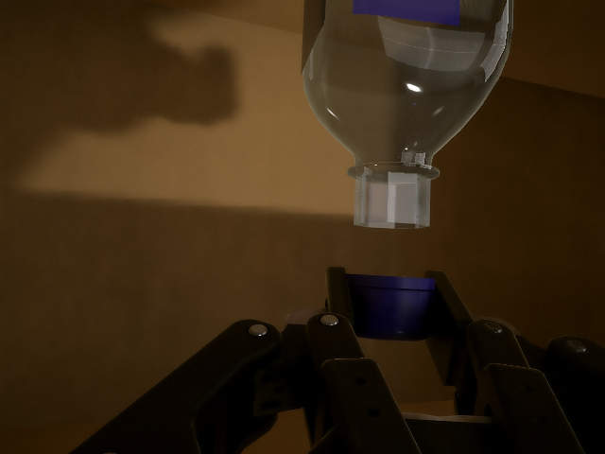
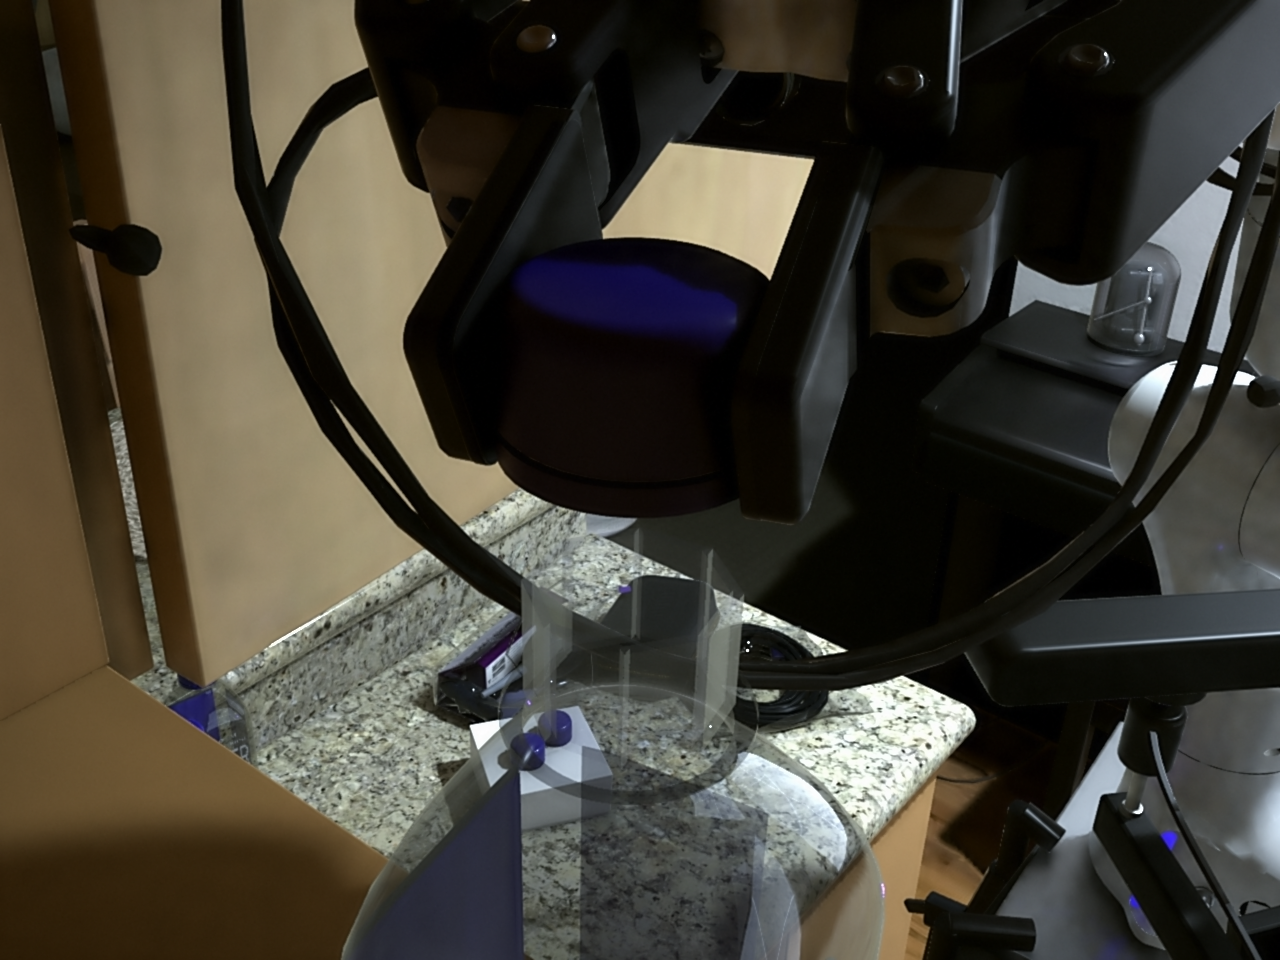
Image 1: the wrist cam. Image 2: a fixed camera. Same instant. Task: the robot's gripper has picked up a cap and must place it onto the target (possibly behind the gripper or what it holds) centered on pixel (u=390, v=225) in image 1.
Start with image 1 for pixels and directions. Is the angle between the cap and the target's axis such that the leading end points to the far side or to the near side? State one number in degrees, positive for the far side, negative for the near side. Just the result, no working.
1
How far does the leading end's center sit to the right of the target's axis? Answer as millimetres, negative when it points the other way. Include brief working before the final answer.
Leading end at (387, 276), target at (390, 225)
Gap along the axis ≈ 17.3 mm
Pushed straight on, it lands at (389, 225)
Its miss has a component of 1.3 px left
Scale that way ≈ 2.97 px/mm
Offset = 1.3 / 2.97 = 0.4 mm
So: -0.4
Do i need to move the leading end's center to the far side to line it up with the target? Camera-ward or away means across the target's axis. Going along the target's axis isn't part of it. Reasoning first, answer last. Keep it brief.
Image 1: leading end at (387, 276), target at (390, 225)
Image 2: leading end at (634, 447), target at (632, 587)
Let g be the gap along the axis, d the offset away from image 1's camera, and s the offset to the right in image 1
s ≈ -0.5 mm
In image 1 it looks 17.0 mm out along the axis: 1.0 g + 0.09 d = 17.0
In image 2 it looks 15.4 mm out along the axis: 0.82 g - 0.56 d - 0.08 s = 15.4
Solving: g = 17.2 mm, d = -2.2 mm
So: yes
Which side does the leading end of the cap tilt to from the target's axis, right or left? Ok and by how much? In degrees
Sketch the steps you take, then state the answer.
Leading end at (387, 276)
20 mm back along its center line: (385, 336)
If it were straight, that would be at (386, 336)
The difference has a component of 0.6 px left
At about 3.04 px/mm, that's 0.6 / 3.04 = 0.2 mm
Its back end leans asin(0.2 / 20) = 1° that way, so its leading end points right
So: 1 deg right
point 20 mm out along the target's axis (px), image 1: (389, 284)
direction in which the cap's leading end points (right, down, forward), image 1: [0.06, -0.99, 0.09]
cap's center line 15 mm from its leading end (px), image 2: (637, 321)
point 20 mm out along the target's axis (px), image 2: (636, 434)
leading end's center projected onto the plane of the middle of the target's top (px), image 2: (630, 576)
